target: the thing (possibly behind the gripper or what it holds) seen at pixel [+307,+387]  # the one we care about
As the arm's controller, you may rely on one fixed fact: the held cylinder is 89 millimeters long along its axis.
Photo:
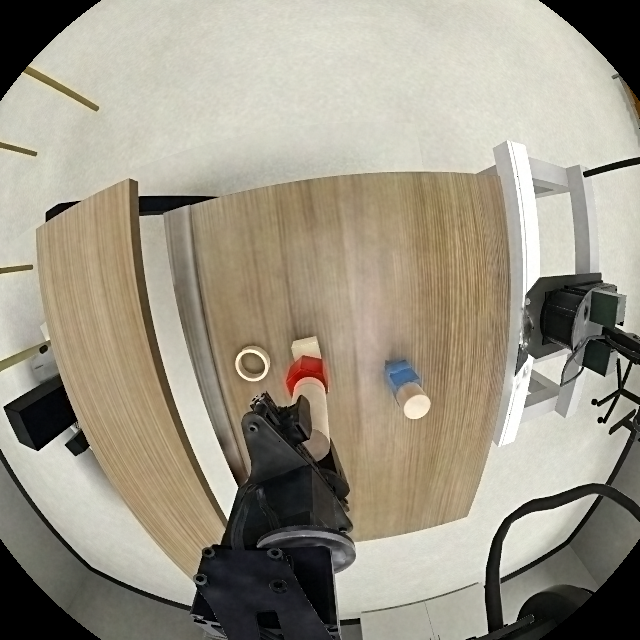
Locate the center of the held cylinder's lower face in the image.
[309, 391]

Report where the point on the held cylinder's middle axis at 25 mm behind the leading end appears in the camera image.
[308, 402]

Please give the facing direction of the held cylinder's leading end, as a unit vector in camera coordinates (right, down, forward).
[-0.01, -0.15, 0.99]

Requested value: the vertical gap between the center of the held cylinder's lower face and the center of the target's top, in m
0.0075

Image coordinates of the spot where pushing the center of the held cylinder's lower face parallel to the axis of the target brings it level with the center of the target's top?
[309, 387]

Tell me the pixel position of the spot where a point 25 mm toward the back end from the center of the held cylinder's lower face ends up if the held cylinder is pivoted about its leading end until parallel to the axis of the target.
[308, 404]

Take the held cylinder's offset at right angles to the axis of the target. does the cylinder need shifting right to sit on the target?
no

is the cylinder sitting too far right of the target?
yes

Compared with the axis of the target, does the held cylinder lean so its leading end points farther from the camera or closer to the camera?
Farther
